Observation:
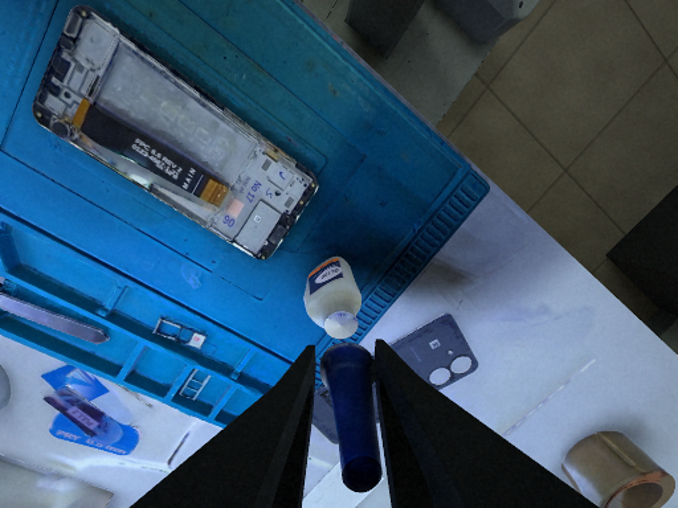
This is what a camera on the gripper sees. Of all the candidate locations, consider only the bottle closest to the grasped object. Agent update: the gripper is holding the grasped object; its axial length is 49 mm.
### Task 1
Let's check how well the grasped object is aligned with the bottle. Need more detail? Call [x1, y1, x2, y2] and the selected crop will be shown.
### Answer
[210, 238, 480, 508]
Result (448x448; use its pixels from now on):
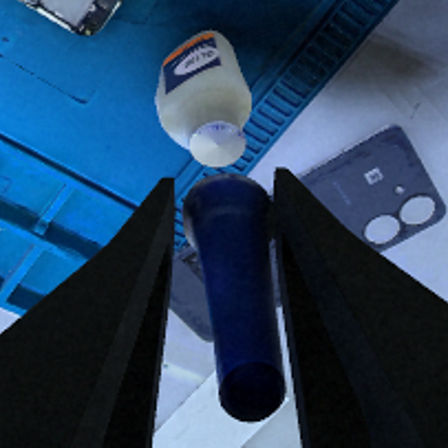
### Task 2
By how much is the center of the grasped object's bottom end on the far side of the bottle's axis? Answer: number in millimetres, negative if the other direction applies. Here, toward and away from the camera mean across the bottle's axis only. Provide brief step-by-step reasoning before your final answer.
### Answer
Leading end at [227, 210], bottle at [217, 145]
Gap along the axis ≈ 28.9 mm
Pushed straight on, it lands at [216, 145]
Its miss has a component of 0.3 px farther from the camera
Scale that way ≈ 2.74 px/mm
Offset = 0.3 / 2.74 = 0.1 mm
So: 0.1
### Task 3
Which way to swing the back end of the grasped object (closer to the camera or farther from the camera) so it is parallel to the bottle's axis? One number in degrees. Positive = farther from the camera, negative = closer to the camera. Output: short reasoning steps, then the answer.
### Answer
If it were straight, the grasped object would be seen about 41° from end-on
It's seen about 32° from end-on
Its back end leans 41 - 32 = 9° closer to the camera, so its leading end points farther from the camera
So: 9
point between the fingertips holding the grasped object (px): [224, 192]
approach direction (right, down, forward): [-0.08, -0.30, 0.95]
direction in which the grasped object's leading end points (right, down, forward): [-0.05, -0.14, 0.99]
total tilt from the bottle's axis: 10°
